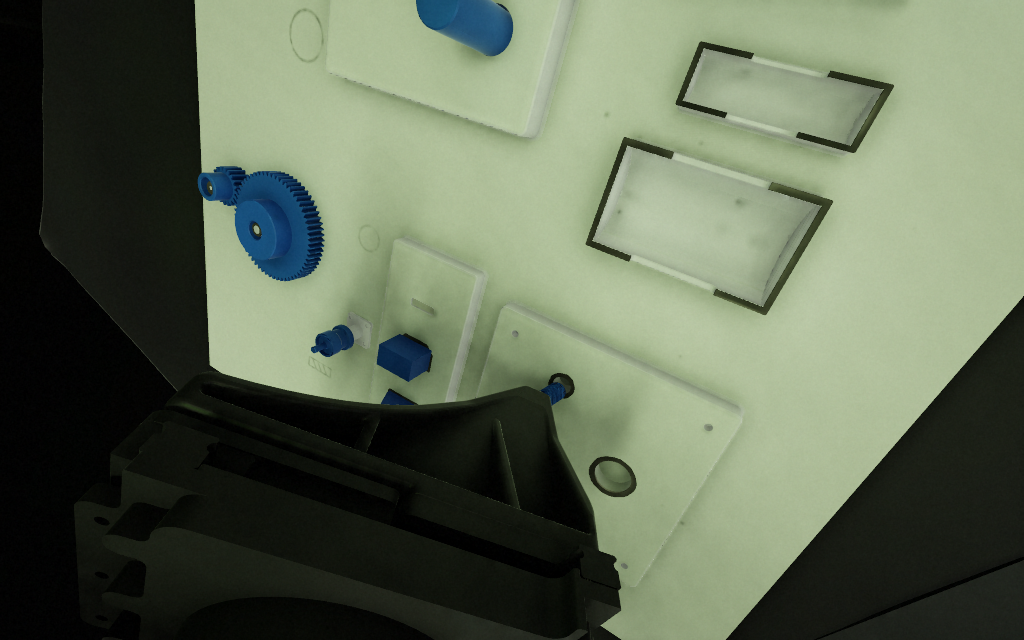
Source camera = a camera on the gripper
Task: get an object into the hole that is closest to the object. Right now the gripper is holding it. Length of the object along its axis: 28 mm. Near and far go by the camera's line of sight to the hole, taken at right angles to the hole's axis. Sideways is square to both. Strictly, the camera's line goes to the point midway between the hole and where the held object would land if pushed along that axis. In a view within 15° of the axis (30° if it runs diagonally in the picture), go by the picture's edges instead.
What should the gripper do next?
Tilt the object's back end 10 degrees to the right, pivoting on its leading end. Shift the object 2.6 mm toward the viewer. Then push it straight in.
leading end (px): (557, 390)
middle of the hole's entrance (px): (561, 385)
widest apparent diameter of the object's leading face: 18 px
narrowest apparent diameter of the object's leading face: 15 px
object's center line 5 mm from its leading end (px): (552, 394)
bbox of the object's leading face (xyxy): [549, 381, 565, 399]
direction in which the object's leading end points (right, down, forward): [0.57, -0.18, 0.80]
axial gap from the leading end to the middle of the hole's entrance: 1.1 mm
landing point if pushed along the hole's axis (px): (558, 389)
